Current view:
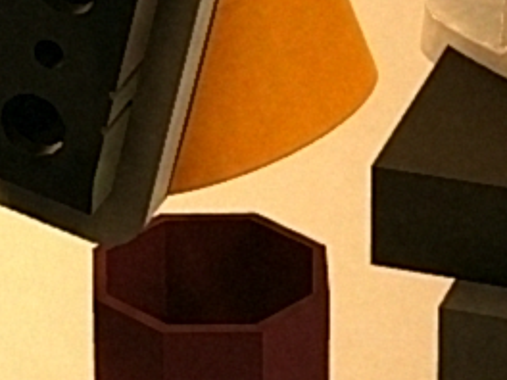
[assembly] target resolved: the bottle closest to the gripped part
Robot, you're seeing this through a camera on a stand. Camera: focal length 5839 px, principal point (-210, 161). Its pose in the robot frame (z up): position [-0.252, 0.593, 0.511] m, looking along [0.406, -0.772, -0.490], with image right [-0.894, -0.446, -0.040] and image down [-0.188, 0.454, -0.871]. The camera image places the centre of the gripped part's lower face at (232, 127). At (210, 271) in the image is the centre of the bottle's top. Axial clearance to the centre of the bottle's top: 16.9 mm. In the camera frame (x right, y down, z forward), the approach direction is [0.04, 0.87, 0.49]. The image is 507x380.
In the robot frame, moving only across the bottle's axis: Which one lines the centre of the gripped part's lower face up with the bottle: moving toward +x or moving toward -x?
+x
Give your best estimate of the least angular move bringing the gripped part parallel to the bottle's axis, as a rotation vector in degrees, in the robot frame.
[0, -22, 0]
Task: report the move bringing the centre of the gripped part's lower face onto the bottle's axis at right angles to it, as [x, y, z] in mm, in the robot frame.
[2.5, -0.2, 0.0]
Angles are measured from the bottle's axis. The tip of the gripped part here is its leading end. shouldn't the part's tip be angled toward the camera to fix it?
no
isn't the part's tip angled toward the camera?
yes
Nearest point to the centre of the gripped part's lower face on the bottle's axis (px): (209, 121)
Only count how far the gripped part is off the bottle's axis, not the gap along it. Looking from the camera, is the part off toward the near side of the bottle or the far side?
Near side
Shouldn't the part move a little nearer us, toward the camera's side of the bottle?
No
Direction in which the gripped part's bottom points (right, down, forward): [0.37, 0.88, 0.30]
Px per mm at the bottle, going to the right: 10.1
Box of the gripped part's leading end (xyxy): [85, 55, 379, 201]
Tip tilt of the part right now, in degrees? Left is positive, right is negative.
-20°
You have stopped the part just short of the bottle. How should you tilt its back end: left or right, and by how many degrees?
Right, 20°
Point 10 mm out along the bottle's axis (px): (209, 183)
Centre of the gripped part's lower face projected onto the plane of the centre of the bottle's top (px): (232, 276)
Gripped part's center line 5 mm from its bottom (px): (214, 81)
